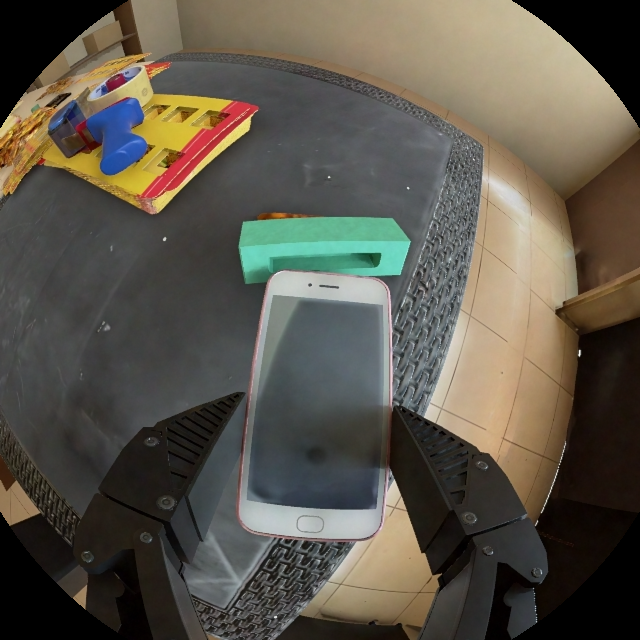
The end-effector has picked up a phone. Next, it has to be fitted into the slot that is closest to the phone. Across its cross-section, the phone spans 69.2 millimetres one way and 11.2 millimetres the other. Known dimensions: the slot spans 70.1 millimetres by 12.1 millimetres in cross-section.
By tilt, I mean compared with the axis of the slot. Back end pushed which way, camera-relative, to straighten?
Toward the camera.

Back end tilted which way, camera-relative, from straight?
Away from the camera.

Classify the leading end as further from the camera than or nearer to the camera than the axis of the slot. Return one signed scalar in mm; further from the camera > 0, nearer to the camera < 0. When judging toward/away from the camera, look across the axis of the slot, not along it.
2

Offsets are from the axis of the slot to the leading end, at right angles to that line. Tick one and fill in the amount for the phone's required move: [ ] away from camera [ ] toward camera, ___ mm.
Toward camera, 2 mm

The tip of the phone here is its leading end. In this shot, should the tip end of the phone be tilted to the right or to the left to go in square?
It should be tilted to the left.

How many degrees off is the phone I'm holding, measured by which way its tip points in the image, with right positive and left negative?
17°
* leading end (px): (329, 276)
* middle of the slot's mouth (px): (326, 261)
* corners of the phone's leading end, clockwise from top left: (279, 267), (380, 276), (376, 286), (280, 277)
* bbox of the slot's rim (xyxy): [267, 252, 382, 273]
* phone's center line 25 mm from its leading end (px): (326, 315)
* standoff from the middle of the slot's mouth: 11 mm
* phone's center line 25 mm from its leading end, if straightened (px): (338, 307)
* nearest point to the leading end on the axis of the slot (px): (329, 273)
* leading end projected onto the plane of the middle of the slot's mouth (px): (326, 264)
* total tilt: 21°
